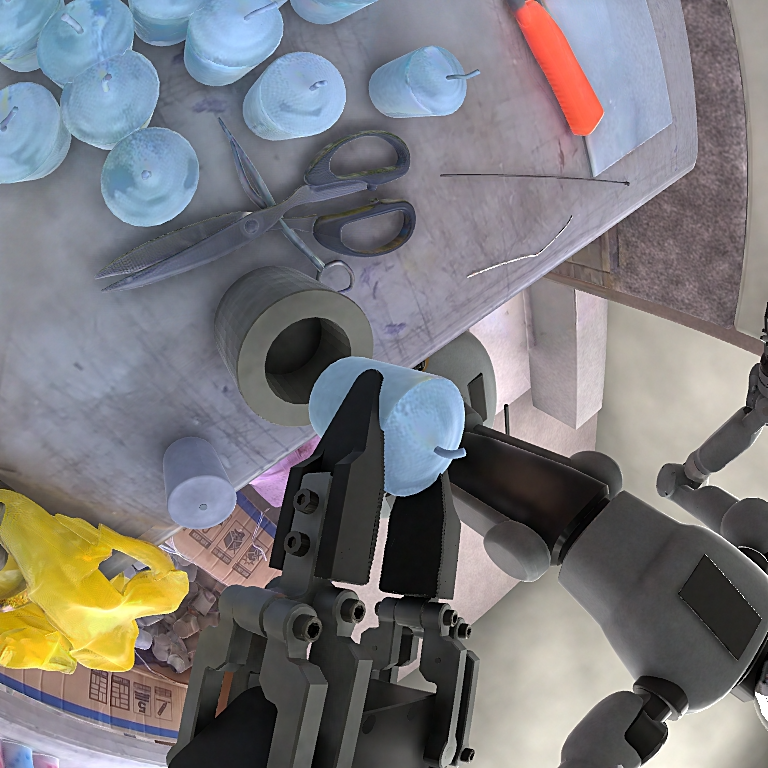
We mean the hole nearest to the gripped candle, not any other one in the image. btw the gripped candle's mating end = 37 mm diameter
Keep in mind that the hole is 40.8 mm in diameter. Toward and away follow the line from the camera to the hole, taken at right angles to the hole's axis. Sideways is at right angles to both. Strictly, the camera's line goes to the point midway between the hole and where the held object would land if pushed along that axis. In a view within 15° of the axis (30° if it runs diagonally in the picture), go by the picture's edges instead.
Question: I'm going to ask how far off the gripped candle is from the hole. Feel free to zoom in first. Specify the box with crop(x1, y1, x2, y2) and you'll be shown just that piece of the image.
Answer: crop(210, 280, 500, 570)
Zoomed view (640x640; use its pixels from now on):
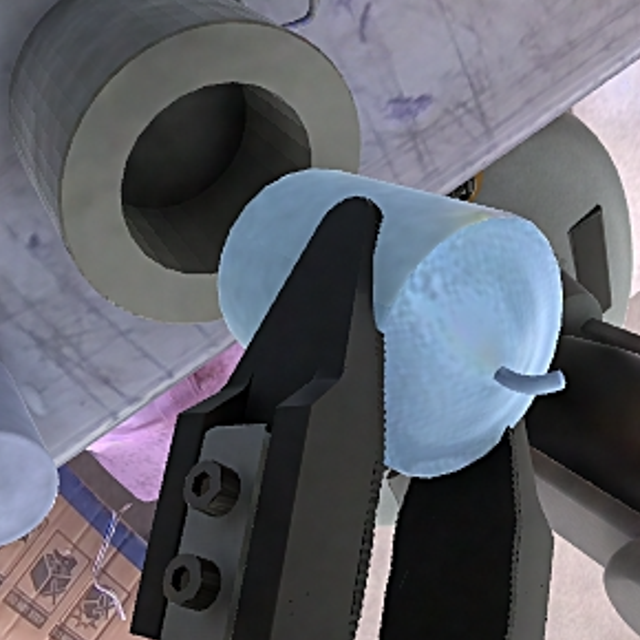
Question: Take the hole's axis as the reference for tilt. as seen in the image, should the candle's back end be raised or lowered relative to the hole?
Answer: it should be lowered.
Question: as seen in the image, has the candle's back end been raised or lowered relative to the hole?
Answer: it's been raised.
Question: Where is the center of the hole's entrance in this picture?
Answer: [220, 182]
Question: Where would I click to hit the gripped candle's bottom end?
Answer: [300, 265]
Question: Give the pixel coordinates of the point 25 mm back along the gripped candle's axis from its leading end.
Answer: [398, 314]
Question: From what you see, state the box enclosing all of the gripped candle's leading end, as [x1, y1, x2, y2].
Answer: [213, 166, 377, 358]
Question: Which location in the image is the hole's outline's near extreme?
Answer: [154, 116]
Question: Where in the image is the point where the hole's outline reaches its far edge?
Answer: [278, 240]
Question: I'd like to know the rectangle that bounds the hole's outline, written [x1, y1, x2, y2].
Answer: [120, 81, 311, 274]
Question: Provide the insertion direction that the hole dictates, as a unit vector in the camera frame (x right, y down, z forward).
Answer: [-0.53, -0.43, 0.73]
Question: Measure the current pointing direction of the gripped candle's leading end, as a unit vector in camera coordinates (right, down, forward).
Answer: [-0.64, -0.26, 0.72]
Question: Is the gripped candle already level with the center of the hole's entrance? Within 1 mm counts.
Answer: no
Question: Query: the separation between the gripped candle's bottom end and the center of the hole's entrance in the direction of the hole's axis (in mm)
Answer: 34.8 mm
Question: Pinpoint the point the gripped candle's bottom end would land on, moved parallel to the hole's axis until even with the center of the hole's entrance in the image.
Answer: [219, 183]
